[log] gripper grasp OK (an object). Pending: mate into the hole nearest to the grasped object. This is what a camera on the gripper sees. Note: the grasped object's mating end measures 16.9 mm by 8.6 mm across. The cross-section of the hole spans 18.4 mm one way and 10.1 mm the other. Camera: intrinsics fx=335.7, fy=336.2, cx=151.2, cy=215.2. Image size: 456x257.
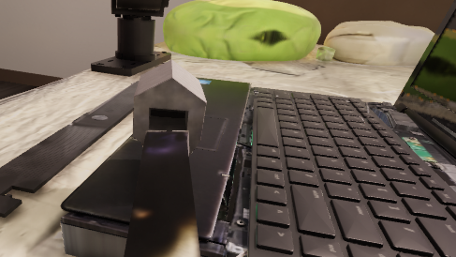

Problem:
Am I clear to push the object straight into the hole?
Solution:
Not yet. Twist the object 7° clockwise, as seen from its rear end. Then guide it straight in.
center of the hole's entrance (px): (168, 120)
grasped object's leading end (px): (168, 140)
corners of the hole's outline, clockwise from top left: (149, 107), (189, 110), (186, 132), (147, 129)
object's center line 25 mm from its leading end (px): (167, 170)
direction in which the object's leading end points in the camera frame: [0.05, -0.57, 0.82]
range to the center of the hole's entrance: 16.1 cm
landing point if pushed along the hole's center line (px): (168, 119)
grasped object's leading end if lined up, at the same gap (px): (168, 141)
